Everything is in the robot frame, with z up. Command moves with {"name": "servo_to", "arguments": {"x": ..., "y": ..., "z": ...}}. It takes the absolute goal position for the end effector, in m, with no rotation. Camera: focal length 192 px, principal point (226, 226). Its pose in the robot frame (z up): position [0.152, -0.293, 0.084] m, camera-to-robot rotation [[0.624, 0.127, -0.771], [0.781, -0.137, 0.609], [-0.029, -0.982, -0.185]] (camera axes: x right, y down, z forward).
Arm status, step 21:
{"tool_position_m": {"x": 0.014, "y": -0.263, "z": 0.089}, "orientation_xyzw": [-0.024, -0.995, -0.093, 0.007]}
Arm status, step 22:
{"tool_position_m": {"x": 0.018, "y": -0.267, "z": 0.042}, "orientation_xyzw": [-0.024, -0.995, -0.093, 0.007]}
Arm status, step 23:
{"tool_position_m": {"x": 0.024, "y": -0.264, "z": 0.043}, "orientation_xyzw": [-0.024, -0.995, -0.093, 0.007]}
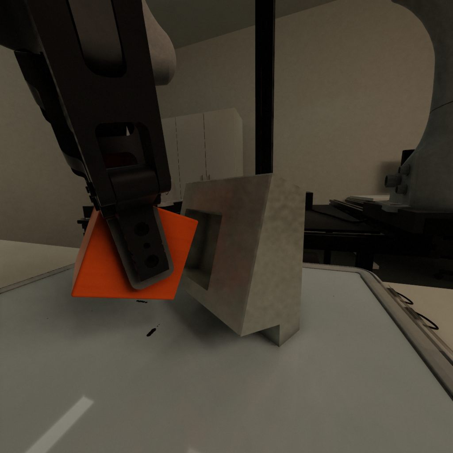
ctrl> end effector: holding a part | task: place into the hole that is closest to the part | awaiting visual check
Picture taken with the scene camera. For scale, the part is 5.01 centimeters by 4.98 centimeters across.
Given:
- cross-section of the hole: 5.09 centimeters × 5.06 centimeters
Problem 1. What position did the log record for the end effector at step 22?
{"x": 0.018, "y": -0.267, "z": 0.042}
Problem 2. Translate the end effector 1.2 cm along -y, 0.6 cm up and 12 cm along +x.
{"name": "servo_to", "arguments": {"x": 0.144, "y": -0.276, "z": 0.049}}
